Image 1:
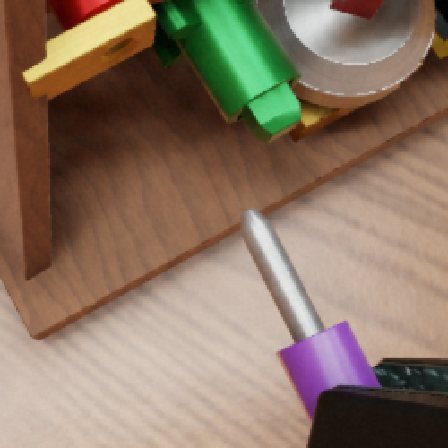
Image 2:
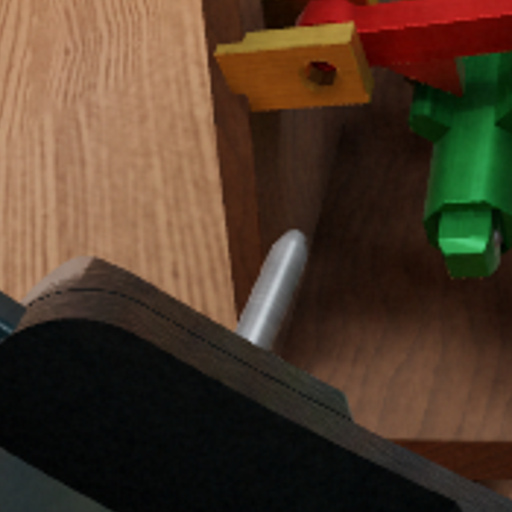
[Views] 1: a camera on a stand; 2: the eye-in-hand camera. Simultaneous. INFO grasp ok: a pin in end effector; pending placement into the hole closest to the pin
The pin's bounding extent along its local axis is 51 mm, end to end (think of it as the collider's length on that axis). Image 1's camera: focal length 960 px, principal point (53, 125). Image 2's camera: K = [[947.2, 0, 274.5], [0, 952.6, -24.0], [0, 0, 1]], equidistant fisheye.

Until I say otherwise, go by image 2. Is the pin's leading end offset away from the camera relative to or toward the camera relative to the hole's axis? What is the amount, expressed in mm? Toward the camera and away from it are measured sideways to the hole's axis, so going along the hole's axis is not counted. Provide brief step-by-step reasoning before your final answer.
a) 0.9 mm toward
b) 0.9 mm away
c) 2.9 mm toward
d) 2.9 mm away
Image 2: leading end at (296, 235), hole at (320, 76)
Image 1: leading end at (246, 210), hole at (120, 49)
Let g be the gap along the axis, d the offset away from image 2's camera, and s the offset to the right in image 2
s ≈ 3.5 mm
In image 2 it looks 25.6 mm out along the axis: 0.7 g + 0.71 d - 0.01 s = 25.6
In image 1 it looks 37.9 mm out along the axis: 0.96 g + 0.23 d + 0.17 s = 37.9
Solving: g = 39.6 mm, d = -2.9 mm
=> c
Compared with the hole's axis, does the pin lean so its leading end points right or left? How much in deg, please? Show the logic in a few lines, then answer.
Leading end at (296, 235)
20 mm back along its center line: (254, 334)
If it were straight, that would be at (268, 338)
The difference has a component of 13.6 px left
At about 6.73 px/mm, that's 13.6 / 6.73 = 2.0 mm
Its tail end leans asin(2.0 / 20) = 6° that way, so its leading end points right
=> 6° right
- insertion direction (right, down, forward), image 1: [-0.48, -0.84, 0.25]
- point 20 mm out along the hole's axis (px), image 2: (298, 152)
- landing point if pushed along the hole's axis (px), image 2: (341, 71)
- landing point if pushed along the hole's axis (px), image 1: (140, 37)
